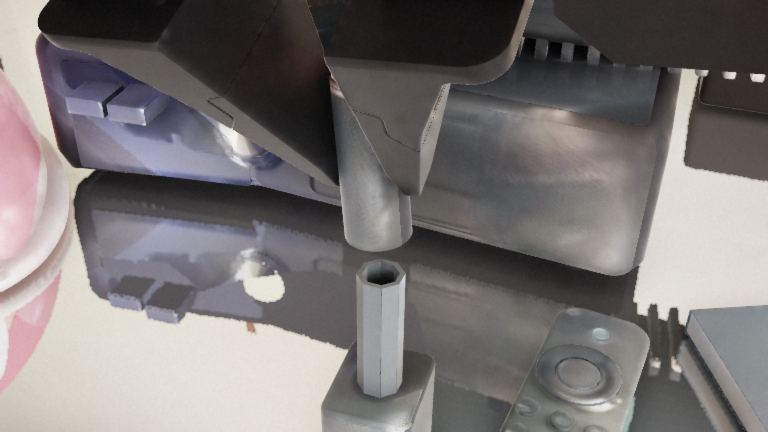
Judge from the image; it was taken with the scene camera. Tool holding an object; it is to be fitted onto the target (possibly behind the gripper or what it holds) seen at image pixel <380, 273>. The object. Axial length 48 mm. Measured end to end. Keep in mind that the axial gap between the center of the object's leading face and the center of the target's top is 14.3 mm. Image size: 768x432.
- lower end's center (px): (378, 232)
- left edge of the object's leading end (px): (344, 234)
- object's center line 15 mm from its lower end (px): (374, 181)
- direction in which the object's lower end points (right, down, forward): [0.07, 0.85, 0.53]
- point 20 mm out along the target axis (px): (381, 210)
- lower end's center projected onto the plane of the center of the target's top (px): (378, 277)
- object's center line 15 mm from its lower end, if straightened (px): (379, 181)
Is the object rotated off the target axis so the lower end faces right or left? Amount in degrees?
4.6° right
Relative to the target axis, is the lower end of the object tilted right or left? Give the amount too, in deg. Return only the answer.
4.6° right
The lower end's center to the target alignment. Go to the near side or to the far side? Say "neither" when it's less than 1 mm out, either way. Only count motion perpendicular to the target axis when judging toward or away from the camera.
far side
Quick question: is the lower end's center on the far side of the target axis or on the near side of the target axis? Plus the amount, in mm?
2 mm to the near side
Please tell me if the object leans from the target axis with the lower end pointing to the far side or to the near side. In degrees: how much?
1.9° to the near side
